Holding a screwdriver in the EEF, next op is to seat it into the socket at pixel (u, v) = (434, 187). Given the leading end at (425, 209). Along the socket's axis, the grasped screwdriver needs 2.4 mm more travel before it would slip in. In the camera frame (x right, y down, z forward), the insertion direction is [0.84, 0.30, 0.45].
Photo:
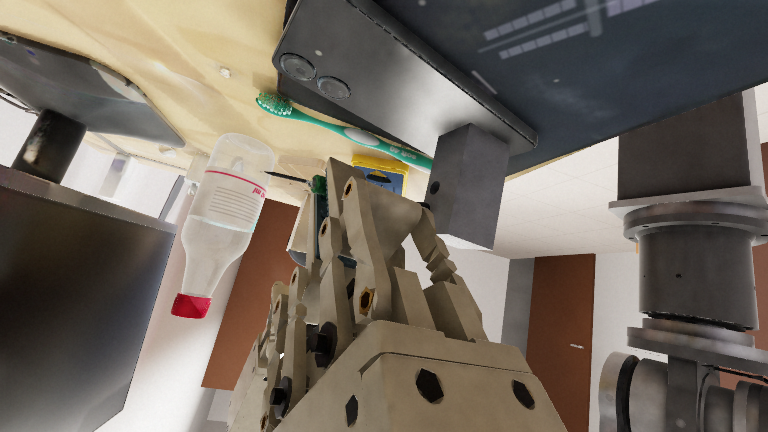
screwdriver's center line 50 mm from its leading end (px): (367, 195)
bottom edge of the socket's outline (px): (431, 194)
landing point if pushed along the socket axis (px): (428, 210)
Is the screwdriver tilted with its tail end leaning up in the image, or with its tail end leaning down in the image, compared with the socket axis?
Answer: down
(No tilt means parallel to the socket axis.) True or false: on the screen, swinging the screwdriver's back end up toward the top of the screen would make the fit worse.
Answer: False
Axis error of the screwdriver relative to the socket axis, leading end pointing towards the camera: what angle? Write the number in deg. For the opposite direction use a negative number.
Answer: -13
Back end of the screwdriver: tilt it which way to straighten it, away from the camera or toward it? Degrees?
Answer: Away from the camera, 13°
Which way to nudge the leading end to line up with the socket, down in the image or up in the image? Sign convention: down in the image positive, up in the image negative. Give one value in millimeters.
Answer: -16
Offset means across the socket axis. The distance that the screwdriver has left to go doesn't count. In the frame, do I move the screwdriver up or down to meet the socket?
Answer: up
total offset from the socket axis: 17 mm
